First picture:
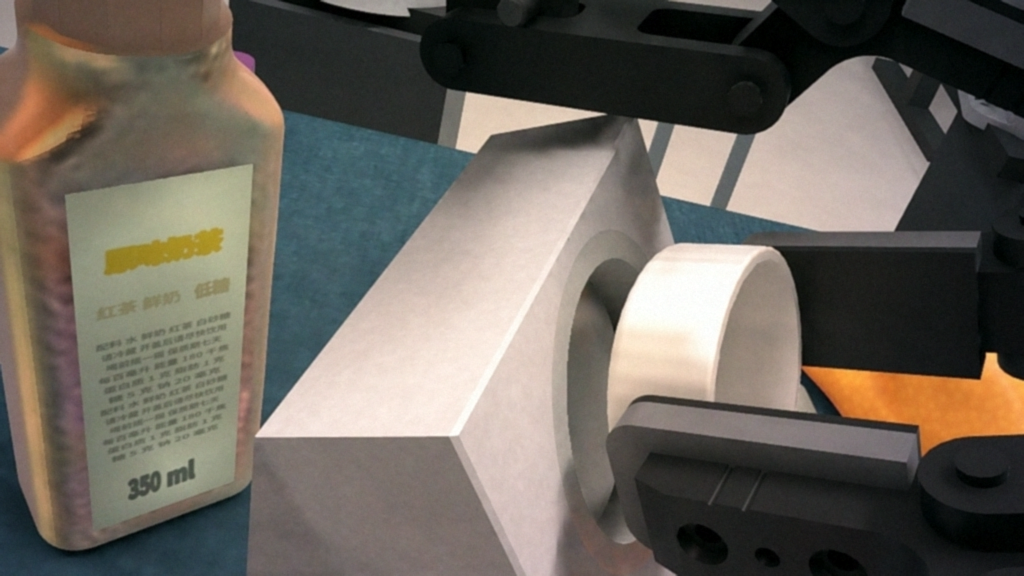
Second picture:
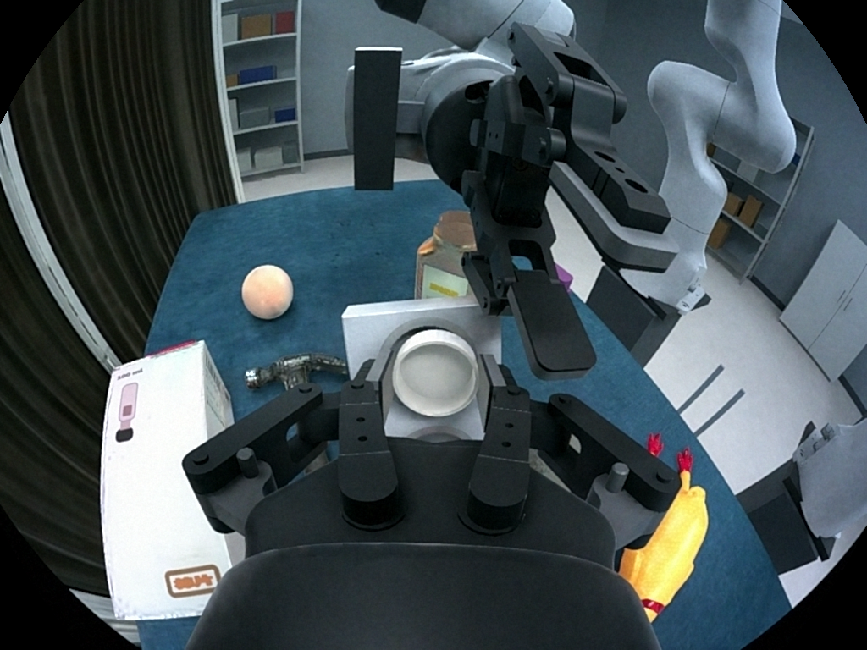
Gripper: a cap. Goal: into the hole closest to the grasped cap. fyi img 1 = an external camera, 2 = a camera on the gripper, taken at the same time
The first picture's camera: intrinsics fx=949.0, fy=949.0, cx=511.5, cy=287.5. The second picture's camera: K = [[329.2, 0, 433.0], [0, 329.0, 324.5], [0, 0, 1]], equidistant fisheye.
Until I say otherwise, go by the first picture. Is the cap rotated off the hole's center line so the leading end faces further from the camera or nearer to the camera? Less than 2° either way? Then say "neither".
further
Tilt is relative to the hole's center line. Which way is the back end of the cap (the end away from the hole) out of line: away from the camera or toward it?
Toward it
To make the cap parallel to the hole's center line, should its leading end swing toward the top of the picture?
no
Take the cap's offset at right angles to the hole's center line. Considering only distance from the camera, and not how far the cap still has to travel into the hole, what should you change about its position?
Move it closer to the camera
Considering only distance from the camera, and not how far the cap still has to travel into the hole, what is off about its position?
It is too far from the camera
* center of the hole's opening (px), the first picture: (626, 398)
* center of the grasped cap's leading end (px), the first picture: (663, 371)
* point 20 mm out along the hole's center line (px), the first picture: (753, 394)
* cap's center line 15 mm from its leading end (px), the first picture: (757, 384)
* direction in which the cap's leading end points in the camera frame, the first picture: [-0.83, -0.08, 0.55]
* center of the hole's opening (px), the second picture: (428, 367)
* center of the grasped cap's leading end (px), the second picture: (436, 366)
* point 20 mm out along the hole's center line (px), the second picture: (433, 382)
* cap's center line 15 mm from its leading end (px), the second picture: (435, 380)
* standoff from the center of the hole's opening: 6 mm
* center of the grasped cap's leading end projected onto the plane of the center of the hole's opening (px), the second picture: (434, 362)
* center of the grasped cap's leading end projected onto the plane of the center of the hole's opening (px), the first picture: (628, 372)
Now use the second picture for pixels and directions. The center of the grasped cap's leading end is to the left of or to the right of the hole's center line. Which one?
right
